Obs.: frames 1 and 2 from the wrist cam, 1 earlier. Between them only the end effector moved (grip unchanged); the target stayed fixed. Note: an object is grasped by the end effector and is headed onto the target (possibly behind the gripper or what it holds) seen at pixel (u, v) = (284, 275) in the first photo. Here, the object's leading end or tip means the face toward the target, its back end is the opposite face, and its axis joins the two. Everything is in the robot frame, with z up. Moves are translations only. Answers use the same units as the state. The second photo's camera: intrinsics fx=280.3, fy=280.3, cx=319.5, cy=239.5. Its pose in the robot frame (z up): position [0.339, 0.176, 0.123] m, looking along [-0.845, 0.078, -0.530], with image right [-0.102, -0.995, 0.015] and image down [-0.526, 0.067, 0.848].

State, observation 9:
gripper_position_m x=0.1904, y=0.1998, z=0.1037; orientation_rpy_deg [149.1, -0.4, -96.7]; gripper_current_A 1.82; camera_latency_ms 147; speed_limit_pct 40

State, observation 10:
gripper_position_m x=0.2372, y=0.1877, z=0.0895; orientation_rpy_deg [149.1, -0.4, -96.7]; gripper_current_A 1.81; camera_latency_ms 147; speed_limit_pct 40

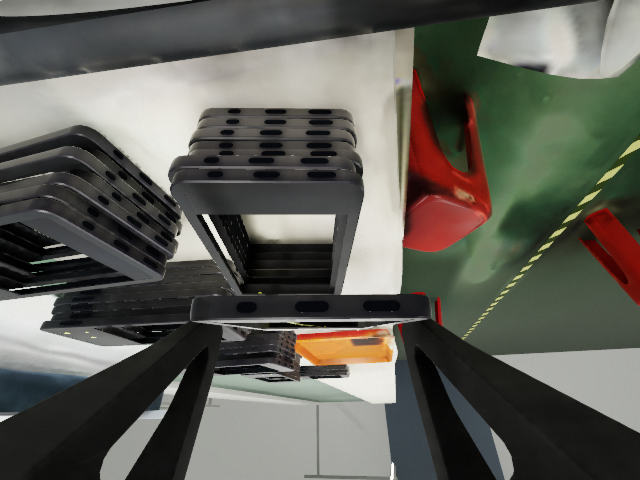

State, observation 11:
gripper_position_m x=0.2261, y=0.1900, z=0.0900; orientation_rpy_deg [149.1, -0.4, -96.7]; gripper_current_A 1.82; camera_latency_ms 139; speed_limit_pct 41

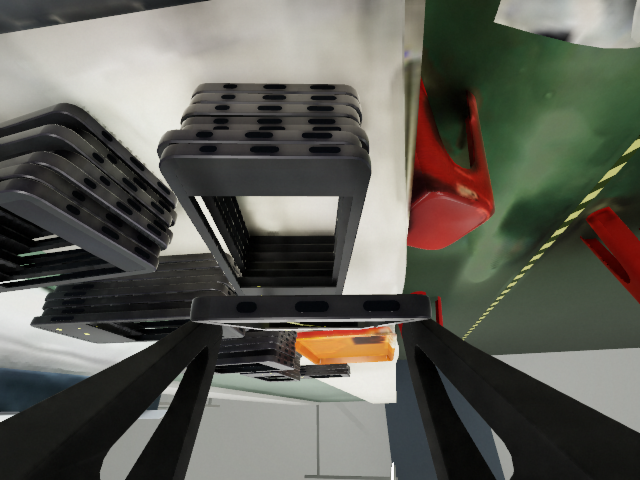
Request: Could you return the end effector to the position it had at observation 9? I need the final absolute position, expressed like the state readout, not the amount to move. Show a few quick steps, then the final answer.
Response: Now at x=0.2261, y=0.1900, z=0.0900
Move by x=-0.0357, y=0.0098, z=0.0137
x: 0.2261 - 0.0357 = 0.1904
y: 0.1900 + 0.0098 = 0.1998
z: 0.0900 + 0.0137 = 0.1037
Answer: x=0.1904, y=0.1998, z=0.1037
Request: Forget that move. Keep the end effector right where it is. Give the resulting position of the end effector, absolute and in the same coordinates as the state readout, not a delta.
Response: x=0.2261, y=0.1900, z=0.0900
